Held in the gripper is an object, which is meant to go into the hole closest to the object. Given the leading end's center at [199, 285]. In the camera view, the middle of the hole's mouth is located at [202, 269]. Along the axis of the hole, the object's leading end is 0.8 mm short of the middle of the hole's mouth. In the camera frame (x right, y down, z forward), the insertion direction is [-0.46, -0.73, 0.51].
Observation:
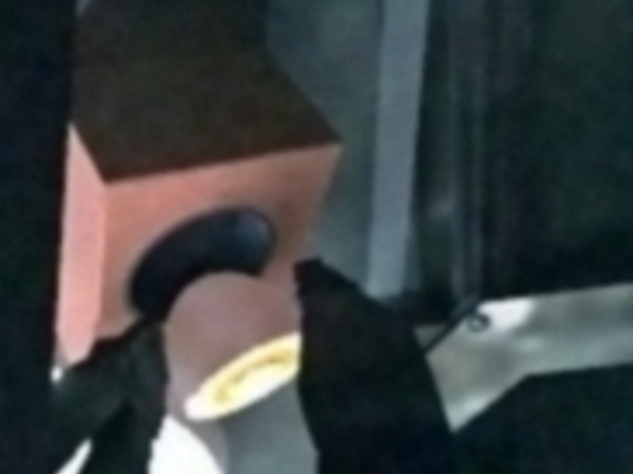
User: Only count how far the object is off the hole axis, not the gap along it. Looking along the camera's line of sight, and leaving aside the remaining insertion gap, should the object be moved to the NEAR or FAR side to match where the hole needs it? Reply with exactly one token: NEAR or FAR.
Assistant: NEAR

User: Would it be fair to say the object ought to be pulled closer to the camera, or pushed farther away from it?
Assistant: pulled

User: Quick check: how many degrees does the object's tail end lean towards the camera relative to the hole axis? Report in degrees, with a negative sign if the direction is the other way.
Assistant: -9

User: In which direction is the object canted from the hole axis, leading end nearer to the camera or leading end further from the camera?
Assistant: Nearer

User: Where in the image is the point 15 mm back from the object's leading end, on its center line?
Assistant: [226, 331]

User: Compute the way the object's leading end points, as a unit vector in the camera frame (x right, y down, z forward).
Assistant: [-0.48, -0.79, 0.37]

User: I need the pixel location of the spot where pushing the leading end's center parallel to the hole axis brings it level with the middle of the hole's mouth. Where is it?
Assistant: [198, 282]
